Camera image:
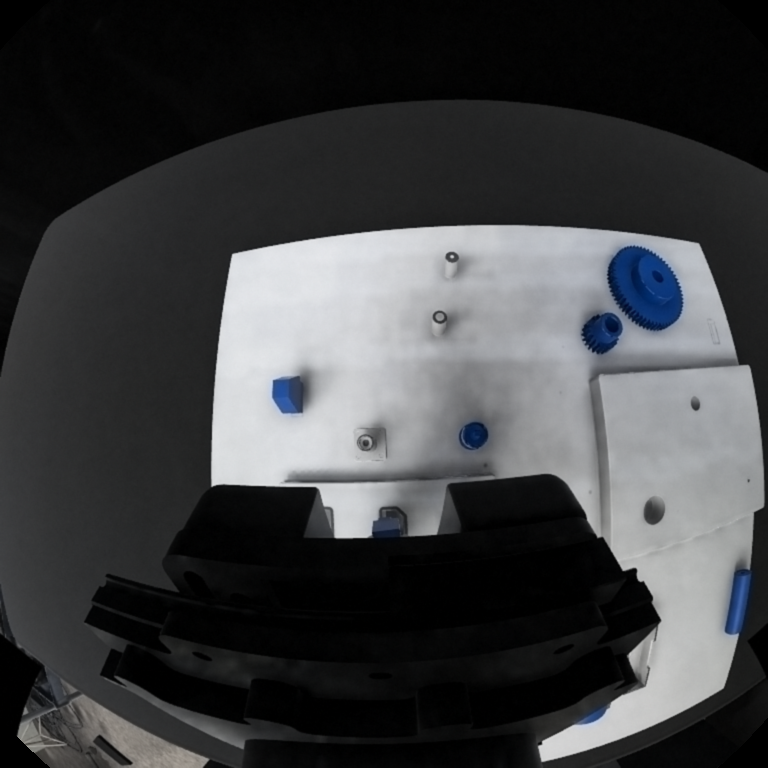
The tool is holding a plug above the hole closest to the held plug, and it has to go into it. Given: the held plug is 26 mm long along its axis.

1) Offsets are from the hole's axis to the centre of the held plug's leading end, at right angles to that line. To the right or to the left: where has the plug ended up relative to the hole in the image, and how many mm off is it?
To the left, 2 mm

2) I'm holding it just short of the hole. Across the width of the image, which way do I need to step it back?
To the right.

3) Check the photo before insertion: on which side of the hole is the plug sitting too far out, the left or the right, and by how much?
The left, 2 mm

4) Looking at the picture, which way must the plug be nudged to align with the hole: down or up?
Up

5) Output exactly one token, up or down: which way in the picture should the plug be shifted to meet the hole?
up

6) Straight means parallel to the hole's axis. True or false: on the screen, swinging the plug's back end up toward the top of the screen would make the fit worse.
False
